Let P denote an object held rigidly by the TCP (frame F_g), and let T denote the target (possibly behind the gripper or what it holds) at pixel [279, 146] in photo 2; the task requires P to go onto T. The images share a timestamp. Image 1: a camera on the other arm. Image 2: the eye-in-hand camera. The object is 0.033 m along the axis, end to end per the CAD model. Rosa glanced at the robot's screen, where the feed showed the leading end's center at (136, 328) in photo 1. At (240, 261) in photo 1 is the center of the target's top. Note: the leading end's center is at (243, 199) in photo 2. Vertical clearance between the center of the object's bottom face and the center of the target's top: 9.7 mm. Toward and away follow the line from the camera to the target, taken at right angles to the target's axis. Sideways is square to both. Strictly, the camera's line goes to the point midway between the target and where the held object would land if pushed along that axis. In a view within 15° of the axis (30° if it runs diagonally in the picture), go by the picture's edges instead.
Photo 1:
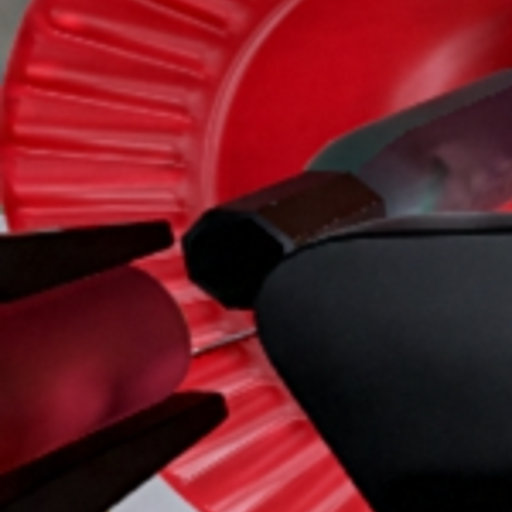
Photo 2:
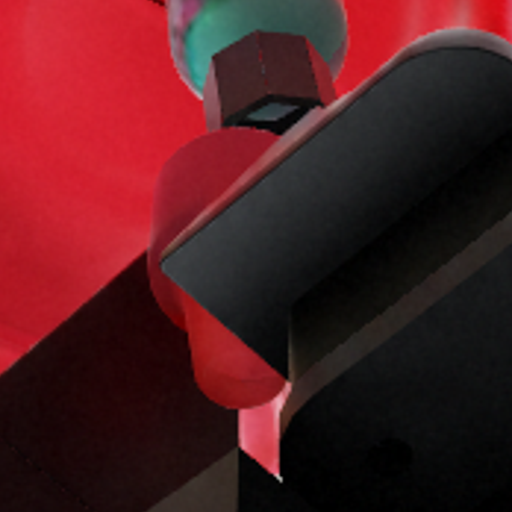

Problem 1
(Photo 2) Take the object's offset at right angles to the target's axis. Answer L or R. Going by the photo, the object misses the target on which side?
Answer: L
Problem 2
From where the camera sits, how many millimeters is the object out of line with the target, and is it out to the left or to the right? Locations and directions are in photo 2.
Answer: 5.5 mm, to the left
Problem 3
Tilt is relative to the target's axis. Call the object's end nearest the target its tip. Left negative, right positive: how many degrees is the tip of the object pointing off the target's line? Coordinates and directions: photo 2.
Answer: 3°
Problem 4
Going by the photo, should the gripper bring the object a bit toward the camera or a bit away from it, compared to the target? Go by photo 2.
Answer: A bit away from the camera, 1.4 mm.
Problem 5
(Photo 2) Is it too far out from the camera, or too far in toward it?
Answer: Too far in toward the camera, 1.4 mm.
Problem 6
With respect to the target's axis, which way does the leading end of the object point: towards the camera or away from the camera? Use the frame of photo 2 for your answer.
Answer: away
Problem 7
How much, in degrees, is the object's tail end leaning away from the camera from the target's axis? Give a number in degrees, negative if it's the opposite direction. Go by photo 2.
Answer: -11
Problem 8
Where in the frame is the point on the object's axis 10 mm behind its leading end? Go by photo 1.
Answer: (17, 374)
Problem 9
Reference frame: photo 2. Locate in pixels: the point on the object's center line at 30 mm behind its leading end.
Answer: (249, 354)
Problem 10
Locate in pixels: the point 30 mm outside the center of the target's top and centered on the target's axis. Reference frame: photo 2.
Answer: (314, 323)
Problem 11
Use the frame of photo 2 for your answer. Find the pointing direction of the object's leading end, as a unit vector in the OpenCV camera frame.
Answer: [0.06, -0.40, 0.91]
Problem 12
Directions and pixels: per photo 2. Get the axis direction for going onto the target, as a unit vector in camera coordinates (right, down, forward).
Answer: [-0.04, -0.56, 0.83]
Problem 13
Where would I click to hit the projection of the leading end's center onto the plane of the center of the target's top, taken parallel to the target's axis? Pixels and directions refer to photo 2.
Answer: (234, 147)
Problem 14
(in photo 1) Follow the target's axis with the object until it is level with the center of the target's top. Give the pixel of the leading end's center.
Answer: (222, 288)
